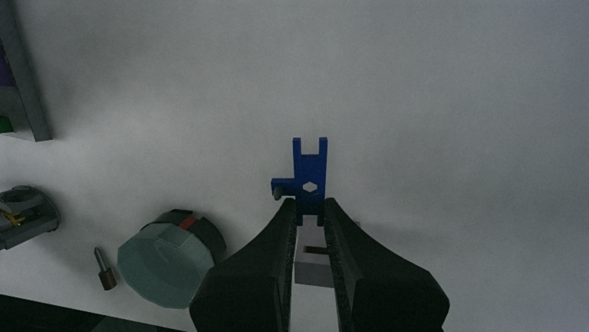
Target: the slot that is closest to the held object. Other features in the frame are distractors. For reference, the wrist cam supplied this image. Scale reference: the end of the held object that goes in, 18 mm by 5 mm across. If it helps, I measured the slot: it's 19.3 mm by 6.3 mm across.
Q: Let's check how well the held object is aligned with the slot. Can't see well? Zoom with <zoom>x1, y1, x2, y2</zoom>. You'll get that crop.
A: <zoom>200, 120, 410, 330</zoom>
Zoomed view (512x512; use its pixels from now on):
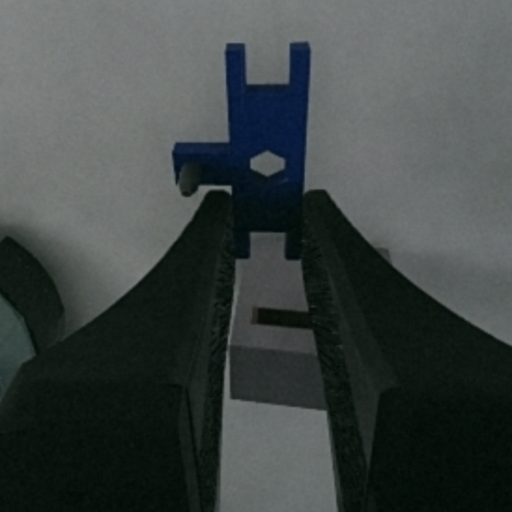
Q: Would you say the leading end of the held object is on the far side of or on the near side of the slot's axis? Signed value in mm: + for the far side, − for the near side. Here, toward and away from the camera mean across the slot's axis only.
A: -3.7
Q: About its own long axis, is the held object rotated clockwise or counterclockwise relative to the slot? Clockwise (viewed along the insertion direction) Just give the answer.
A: Counterclockwise
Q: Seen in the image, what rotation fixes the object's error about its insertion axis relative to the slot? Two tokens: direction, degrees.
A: clockwise 4.7
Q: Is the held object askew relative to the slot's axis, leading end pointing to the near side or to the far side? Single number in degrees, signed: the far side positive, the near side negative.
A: +10.8
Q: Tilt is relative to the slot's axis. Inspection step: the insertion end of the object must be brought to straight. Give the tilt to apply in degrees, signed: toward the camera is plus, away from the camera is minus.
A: 10.8°
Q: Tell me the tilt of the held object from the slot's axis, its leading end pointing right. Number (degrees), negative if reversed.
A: -0.3
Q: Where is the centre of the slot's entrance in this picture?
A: (288, 318)
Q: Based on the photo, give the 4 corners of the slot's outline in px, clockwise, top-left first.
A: (258, 308), (320, 313), (321, 329), (256, 323)
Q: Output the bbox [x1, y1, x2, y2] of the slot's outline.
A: [256, 308, 321, 329]
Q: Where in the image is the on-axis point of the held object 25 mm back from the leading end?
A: (267, 182)
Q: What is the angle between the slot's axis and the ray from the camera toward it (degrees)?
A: 46.7 degrees
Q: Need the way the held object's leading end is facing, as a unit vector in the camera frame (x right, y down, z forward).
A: [0.04, 0.87, 0.50]
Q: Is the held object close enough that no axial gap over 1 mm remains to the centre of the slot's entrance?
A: No
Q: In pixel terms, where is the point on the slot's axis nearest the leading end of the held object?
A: (290, 246)
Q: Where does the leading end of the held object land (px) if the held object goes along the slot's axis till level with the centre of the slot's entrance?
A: (267, 326)
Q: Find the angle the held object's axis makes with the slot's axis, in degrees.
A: 10.8 degrees
